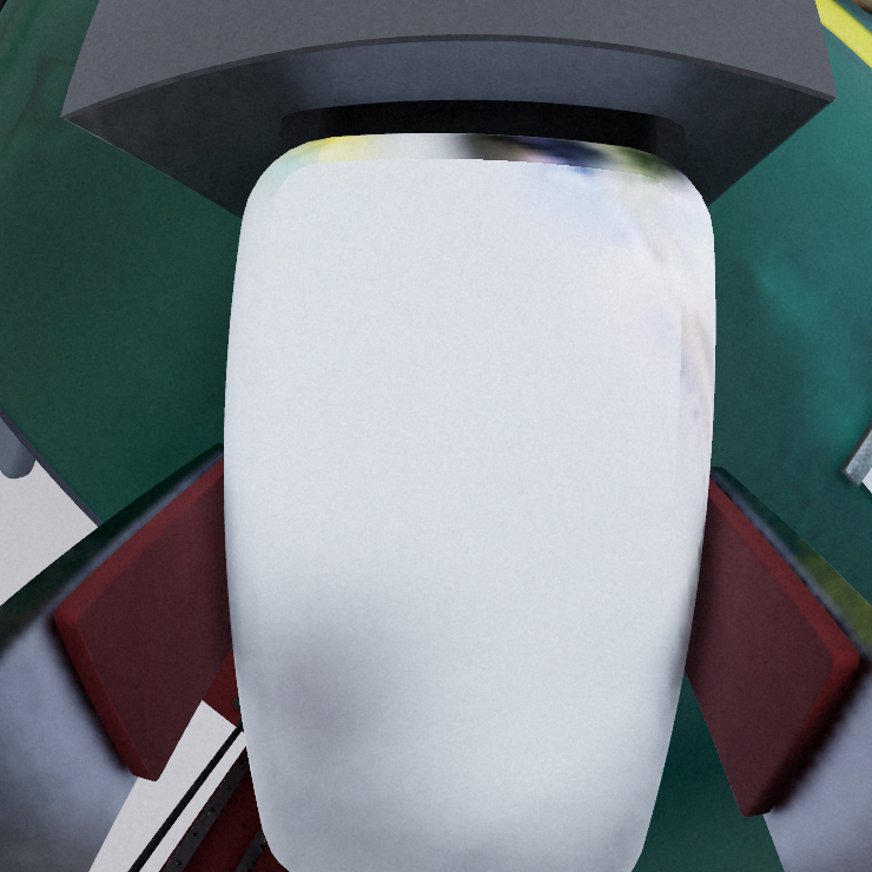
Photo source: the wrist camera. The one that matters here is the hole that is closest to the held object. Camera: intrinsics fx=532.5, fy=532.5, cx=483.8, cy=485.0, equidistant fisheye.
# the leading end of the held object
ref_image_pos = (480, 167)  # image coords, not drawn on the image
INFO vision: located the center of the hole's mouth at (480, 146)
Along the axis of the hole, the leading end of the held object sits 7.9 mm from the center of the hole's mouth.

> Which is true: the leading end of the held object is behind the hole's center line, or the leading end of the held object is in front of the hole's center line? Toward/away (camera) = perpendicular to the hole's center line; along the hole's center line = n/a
In front

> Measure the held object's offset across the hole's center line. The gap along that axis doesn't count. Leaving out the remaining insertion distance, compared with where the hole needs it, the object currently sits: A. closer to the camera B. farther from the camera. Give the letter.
A

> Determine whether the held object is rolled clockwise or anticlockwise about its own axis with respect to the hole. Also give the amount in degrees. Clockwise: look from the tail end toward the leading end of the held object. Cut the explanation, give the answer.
Clockwise, 2 degrees

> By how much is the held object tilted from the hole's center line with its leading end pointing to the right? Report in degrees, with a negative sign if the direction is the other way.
0

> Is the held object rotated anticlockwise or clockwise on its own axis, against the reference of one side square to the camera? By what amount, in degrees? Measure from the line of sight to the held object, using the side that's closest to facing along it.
Anticlockwise, 2 degrees

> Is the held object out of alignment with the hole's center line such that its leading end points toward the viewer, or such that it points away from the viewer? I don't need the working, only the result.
Away

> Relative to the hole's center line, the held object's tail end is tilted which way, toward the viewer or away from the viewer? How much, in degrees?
Toward, 4 degrees
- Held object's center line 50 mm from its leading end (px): (464, 501)
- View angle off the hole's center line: 64 degrees
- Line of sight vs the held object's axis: 62 degrees
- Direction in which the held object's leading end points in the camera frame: [0.05, -0.99, -0.11]
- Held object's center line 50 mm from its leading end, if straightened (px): (465, 496)
